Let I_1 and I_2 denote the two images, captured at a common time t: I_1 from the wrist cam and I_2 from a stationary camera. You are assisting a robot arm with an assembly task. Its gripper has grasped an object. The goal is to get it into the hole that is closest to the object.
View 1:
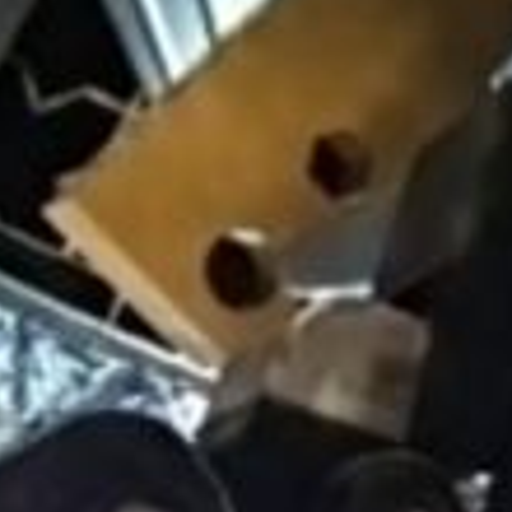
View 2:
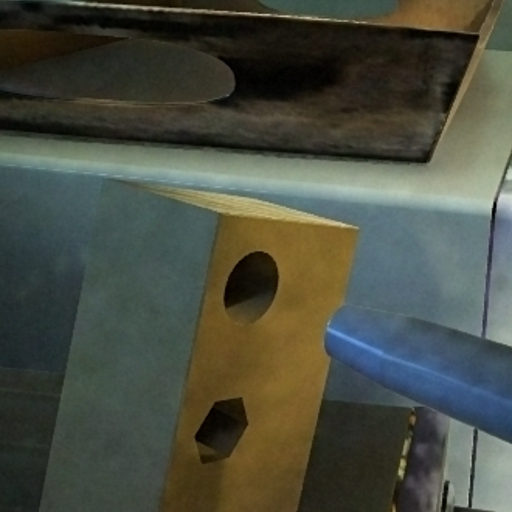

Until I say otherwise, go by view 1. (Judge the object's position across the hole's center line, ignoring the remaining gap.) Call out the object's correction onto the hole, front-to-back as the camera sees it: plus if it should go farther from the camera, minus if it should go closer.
-2.0 mm
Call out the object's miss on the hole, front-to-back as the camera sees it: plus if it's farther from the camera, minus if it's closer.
+2.0 mm
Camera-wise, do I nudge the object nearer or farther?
nearer
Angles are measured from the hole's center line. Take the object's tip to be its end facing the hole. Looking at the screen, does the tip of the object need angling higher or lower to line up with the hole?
Higher
